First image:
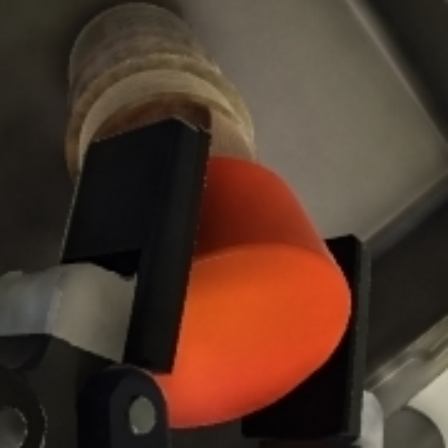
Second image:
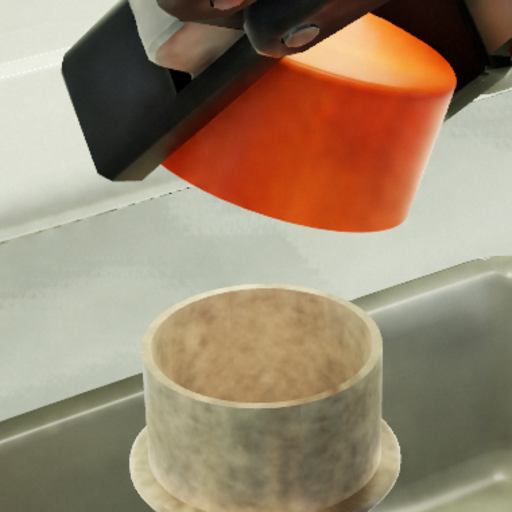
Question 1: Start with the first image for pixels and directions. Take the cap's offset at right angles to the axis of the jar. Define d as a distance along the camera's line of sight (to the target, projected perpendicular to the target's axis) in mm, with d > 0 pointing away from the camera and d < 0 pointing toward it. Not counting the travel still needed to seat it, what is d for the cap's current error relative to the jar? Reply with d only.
2.3

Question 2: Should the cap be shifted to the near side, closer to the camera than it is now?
Yes

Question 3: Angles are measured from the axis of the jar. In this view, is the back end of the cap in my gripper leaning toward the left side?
No

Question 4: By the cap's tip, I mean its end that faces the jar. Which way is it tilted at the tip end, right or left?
left

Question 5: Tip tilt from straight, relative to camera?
20° toward the camera.

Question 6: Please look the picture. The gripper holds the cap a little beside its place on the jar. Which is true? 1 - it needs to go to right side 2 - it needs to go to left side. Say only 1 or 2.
1
